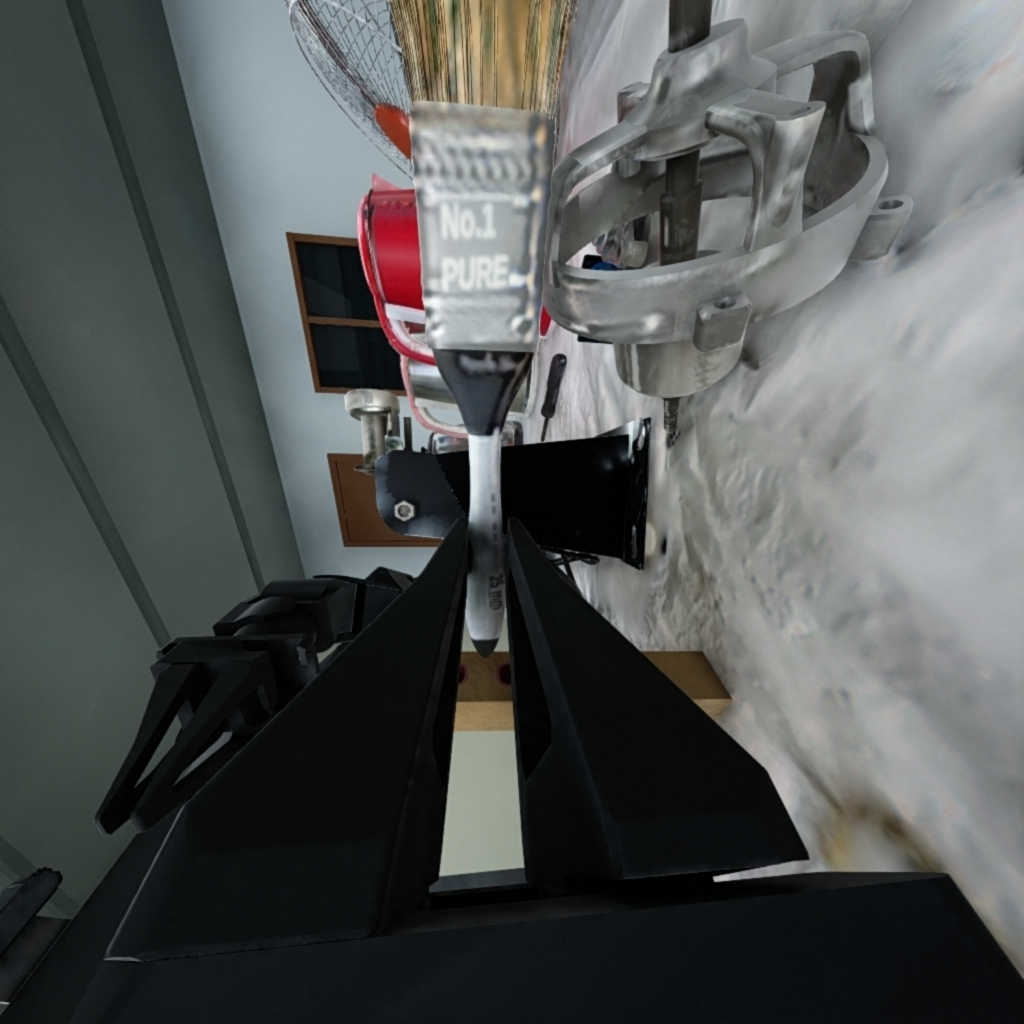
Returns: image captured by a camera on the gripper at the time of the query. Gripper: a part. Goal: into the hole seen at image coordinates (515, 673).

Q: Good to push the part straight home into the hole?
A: No. Swing the part's back end 2° right, pivoting on its leading end. Shift the part 12.7 mm right and 2.8 mm toward the camera. Then guide it straight in.
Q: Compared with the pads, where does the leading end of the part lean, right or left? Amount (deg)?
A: 3° right
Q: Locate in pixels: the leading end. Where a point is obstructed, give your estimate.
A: (485, 654)
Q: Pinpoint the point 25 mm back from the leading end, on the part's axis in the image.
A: (484, 610)
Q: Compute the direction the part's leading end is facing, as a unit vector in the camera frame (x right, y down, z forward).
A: [-0.02, 0.86, 0.51]
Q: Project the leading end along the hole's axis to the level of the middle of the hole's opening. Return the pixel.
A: (485, 665)
